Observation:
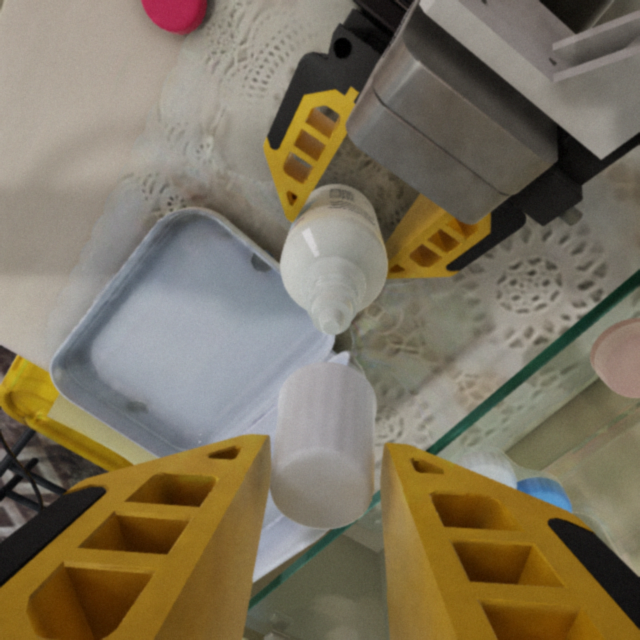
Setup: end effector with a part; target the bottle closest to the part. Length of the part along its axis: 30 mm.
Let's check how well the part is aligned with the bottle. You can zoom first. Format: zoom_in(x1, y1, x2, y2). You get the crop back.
zoom_in(170, 290, 460, 580)
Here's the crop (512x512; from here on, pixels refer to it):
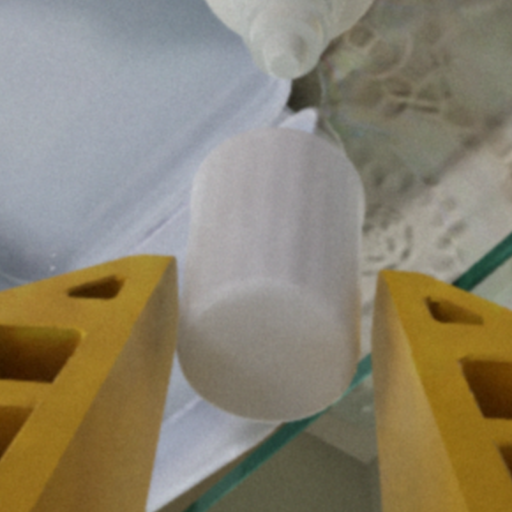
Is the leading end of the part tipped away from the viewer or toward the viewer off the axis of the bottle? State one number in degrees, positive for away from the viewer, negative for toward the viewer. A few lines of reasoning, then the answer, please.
If it were straight, the part would be seen about 38° from end-on
It's seen about 34° from end-on
Its back end leans 38 - 34 = 4° toward the viewer, so its leading end points away from the viewer
Answer: 4
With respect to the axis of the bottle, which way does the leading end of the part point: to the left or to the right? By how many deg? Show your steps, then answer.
Leading end at (277, 201)
30 mm back along its center line: (266, 358)
If it were straight, that would be at (267, 373)
The difference has a component of 1.3 px to the left
At about 9.23 px/mm, that's 1.3 / 9.23 = 0.1 mm
Its back end leans asin(0.1 / 30) = 0° that way
Answer: 0°
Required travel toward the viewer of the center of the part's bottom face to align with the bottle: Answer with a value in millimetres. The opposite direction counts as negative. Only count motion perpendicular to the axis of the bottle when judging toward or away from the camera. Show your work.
Leading end at (277, 201), bottle at (285, 66)
Gap along the axis ≈ 30.1 mm
Pushed straight on, it lands at (284, 95)
Its miss has a component of 29.1 px away from the viewer
Scale that way ≈ 4.94 px/mm
Offset = 29.1 / 4.94 = 5.9 mm
Answer: 5.9
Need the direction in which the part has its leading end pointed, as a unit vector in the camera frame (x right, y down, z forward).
[0.06, -0.39, 0.92]
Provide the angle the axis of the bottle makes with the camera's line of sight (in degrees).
28°
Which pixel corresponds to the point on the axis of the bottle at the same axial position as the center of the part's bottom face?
(278, 167)
